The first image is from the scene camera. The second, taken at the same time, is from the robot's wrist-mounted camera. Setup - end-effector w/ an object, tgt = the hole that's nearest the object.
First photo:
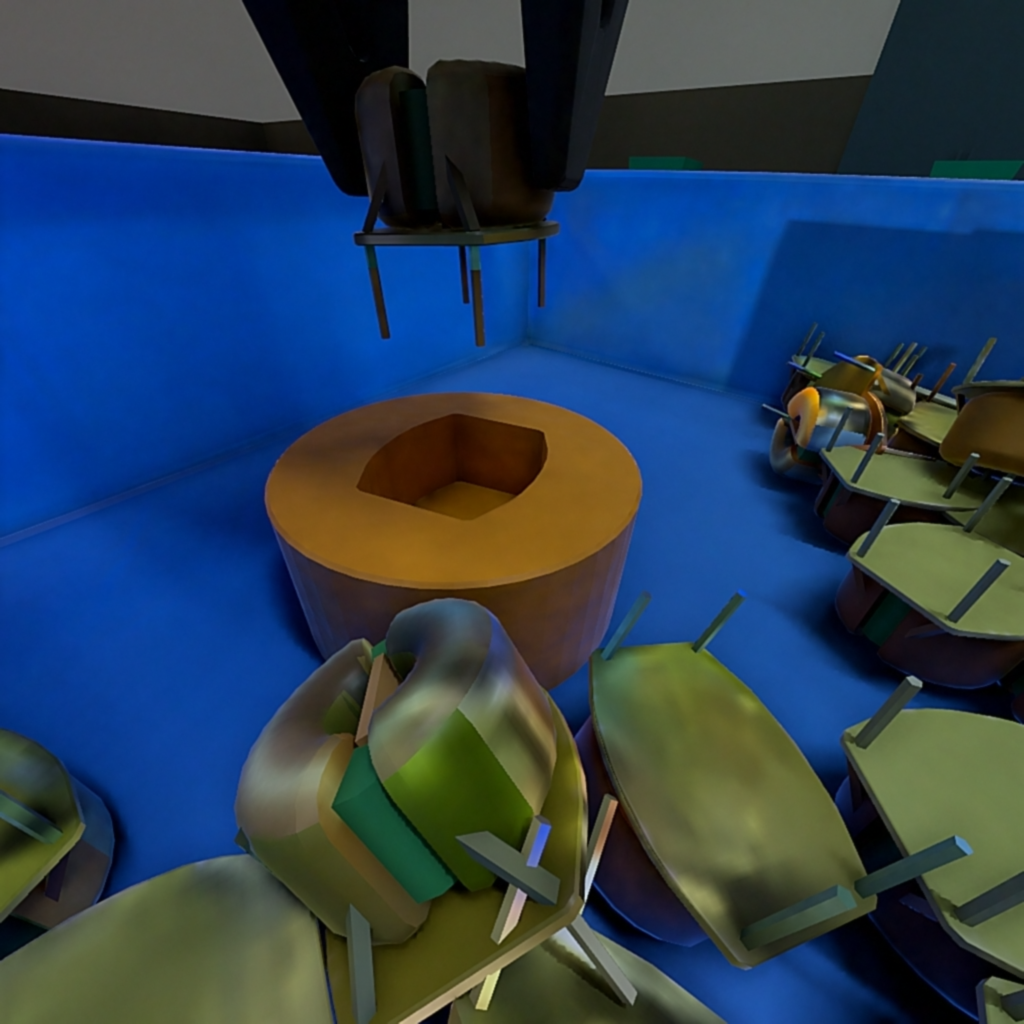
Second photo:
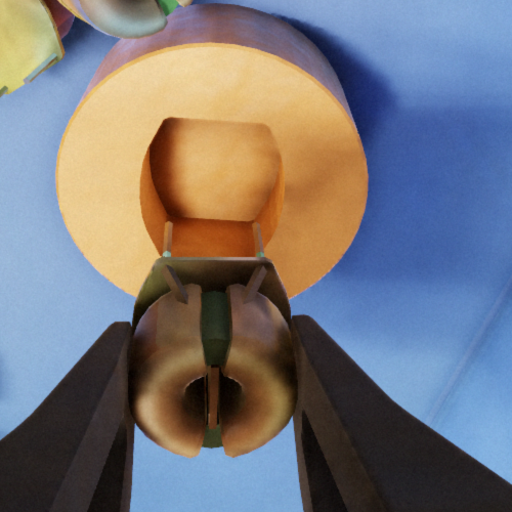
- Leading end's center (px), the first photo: (472, 320)
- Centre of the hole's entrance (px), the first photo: (460, 456)
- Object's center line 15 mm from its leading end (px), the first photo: (464, 213)
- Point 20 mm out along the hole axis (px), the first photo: (456, 345)
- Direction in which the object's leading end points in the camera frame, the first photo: [0.02, 0.81, 0.58]
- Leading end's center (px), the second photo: (210, 288)
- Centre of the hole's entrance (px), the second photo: (211, 194)
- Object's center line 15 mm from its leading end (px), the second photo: (212, 342)
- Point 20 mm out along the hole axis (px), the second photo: (207, 247)
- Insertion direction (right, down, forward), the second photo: [0.00, -0.45, 0.89]
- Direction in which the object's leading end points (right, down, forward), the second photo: [-0.05, -0.44, 0.90]
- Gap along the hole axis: 22.0 mm
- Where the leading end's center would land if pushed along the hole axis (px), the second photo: (214, 225)
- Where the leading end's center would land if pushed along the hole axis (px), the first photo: (474, 438)
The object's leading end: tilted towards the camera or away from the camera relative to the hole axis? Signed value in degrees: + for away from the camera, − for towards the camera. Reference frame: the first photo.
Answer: -1.0
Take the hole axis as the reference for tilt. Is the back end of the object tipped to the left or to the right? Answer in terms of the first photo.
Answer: left
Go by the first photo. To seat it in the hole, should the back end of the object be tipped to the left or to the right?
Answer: right
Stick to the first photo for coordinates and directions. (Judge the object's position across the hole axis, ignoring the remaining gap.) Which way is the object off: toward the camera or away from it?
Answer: Away from the camera, 7.2 mm.
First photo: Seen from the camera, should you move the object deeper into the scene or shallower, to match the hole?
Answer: Shallower
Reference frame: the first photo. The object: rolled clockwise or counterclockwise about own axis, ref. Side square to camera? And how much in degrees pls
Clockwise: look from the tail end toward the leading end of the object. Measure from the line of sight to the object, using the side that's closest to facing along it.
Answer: 25.9° clockwise
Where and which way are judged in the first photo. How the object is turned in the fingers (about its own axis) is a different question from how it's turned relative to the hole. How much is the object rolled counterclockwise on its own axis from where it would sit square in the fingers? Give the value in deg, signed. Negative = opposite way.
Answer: -2.9
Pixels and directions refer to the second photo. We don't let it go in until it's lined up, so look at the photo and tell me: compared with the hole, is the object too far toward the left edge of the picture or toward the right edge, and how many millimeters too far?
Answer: Toward the right edge, 1.0 mm
